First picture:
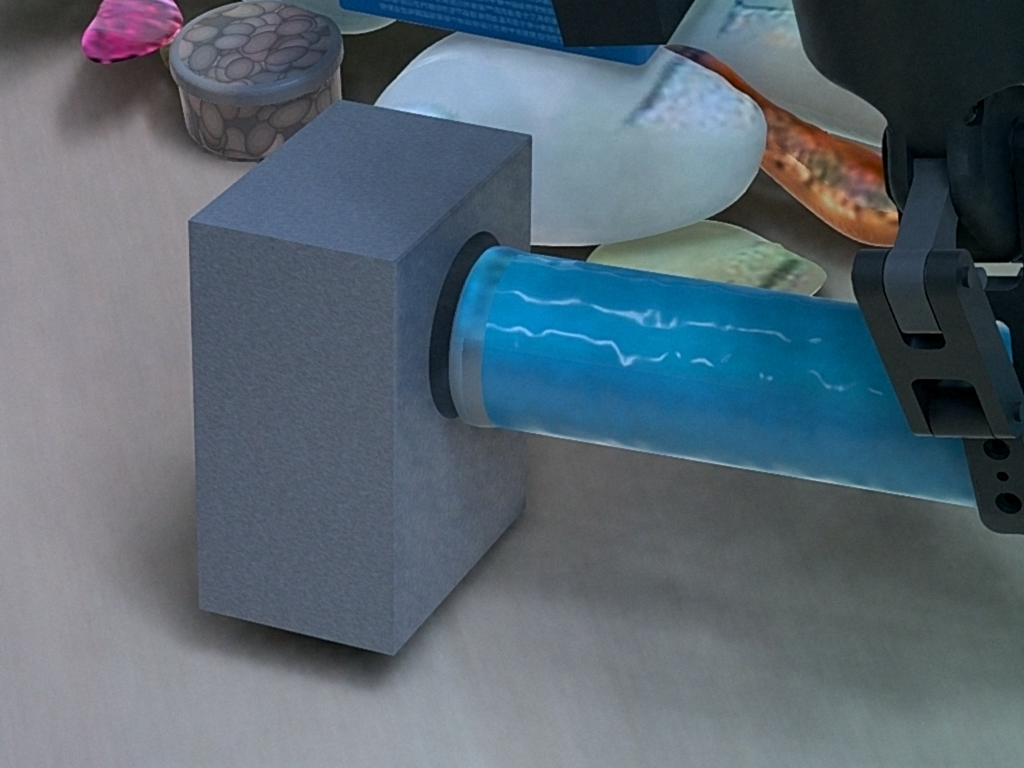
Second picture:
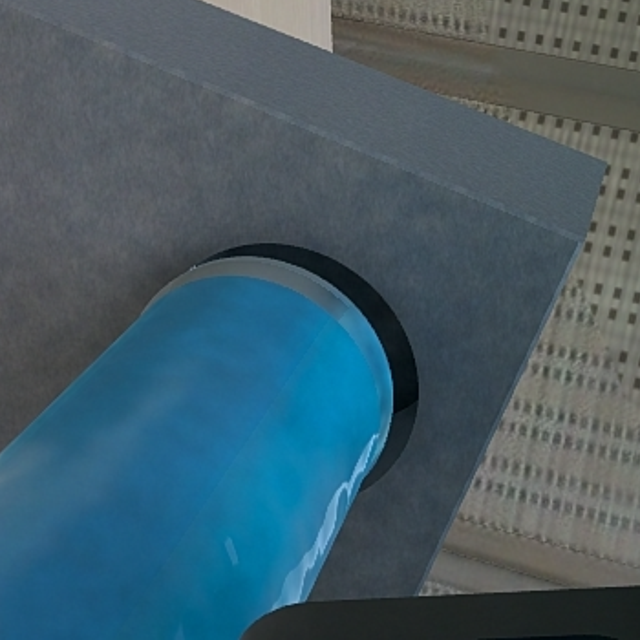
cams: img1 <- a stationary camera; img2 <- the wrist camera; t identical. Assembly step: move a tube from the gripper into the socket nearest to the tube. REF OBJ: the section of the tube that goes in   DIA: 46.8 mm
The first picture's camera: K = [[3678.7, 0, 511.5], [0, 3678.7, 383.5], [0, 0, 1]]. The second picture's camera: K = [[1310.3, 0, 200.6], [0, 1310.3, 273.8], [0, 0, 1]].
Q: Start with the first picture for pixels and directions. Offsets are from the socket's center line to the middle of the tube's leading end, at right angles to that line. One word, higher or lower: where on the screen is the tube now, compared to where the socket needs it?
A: lower
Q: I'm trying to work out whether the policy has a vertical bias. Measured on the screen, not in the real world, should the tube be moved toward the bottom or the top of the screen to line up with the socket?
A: Top
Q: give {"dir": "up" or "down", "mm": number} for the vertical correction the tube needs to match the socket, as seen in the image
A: {"dir": "up", "mm": 2}
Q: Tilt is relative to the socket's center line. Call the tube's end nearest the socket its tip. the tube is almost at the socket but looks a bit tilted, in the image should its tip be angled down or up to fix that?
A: its tip should be angled up.
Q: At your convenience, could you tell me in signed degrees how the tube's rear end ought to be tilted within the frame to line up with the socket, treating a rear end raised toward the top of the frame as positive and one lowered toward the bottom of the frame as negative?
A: -2.5°
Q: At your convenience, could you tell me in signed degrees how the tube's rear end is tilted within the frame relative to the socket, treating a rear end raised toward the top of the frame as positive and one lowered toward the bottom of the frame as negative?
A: +2.5°
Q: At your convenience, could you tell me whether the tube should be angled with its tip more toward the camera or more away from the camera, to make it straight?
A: Away
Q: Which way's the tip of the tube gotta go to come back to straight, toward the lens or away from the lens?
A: Away
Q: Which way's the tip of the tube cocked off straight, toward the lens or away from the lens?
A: Toward
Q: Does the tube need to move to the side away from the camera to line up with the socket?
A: No
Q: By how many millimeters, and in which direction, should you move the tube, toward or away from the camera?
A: 1 mm toward the camera
